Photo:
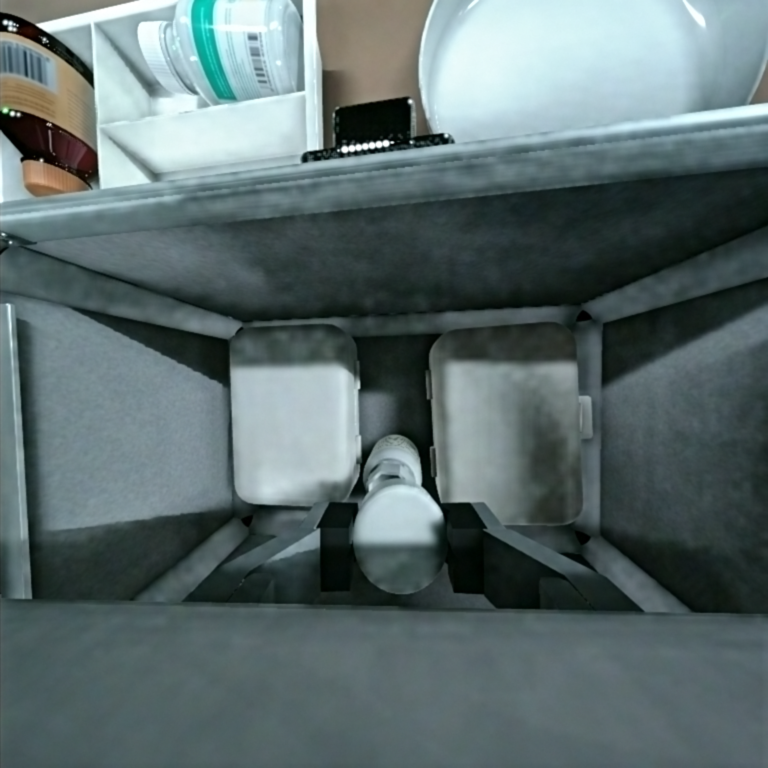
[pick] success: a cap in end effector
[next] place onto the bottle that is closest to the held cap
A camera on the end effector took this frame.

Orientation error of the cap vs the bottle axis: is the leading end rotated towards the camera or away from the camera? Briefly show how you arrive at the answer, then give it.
Leading end at (398, 521)
10 mm back along its center line: (399, 532)
If it were straight, that would be at (396, 541)
The difference has a component of 8.5 px towards the camera
At about 3.04 px/mm, that's 8.5 / 3.04 = 2.8 mm
Its back end leans asin(2.8 / 10) = 16° that way, so its leading end points away from the camera
=> away
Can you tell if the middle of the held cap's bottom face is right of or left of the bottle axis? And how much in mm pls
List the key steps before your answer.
Leading end at (398, 521), bottle at (389, 495)
Gap along the axis ≈ 25.9 mm
Pushed straight on, it lands at (400, 487)
Its miss has a component of 10.5 px right
Scale that way ≈ 2.11 px/mm
Offset = 10.5 / 2.11 = 5.0 mm
=> right, 5.0 mm
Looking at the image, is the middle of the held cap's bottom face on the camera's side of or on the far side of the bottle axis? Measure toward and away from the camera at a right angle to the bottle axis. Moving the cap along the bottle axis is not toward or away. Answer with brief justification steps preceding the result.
Leading end at (398, 521), bottle at (389, 495)
Gap along the axis ≈ 25.9 mm
Pushed straight on, it lands at (400, 487)
Its miss has a component of 9.4 px towards the camera
Scale that way ≈ 2.05 px/mm
Offset = 9.4 / 2.05 = 4.6 mm
=> camera's side
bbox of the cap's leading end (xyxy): [357, 478, 439, 569]
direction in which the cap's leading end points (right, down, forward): [0.01, 0.24, 0.97]
